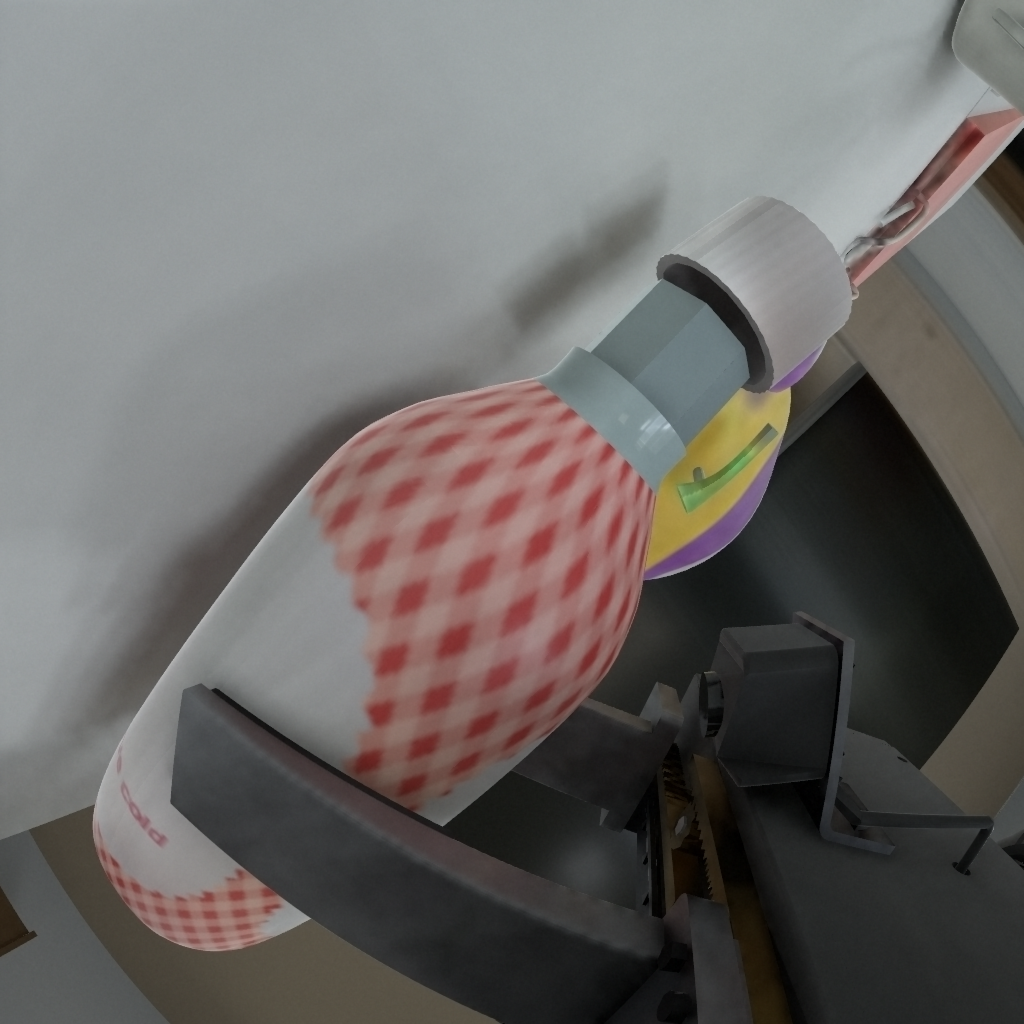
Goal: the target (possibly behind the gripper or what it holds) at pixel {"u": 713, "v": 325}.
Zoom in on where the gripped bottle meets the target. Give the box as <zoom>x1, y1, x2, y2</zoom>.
<zoom>250, 80, 870, 700</zoom>
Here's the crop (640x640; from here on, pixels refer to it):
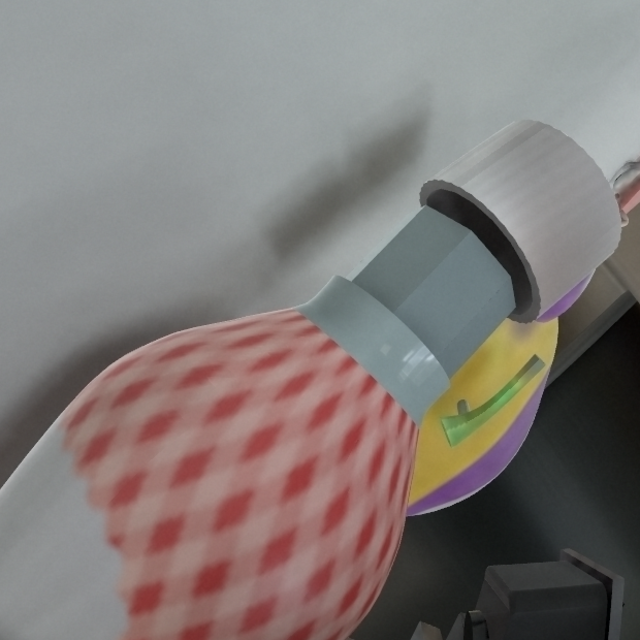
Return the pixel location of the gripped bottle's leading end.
(462, 258)
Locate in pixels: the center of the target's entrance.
(477, 252)
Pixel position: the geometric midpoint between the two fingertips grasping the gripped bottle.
(55, 632)
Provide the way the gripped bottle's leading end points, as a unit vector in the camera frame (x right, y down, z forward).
[0.69, -0.71, -0.14]
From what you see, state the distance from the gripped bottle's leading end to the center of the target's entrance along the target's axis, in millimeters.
2
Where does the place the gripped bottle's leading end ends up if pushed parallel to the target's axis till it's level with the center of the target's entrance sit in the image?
(472, 250)
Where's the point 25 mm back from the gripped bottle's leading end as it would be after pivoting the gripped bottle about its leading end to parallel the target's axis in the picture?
(352, 343)
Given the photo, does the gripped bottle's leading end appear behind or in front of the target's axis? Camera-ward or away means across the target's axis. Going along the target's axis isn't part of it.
behind
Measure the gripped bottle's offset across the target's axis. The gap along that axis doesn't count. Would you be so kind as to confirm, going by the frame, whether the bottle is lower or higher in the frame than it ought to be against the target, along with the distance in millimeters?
Higher, 1 mm
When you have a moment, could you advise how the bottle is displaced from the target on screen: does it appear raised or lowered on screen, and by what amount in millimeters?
Raised, 1 mm
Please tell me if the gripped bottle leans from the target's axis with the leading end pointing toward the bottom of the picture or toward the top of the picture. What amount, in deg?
8° up
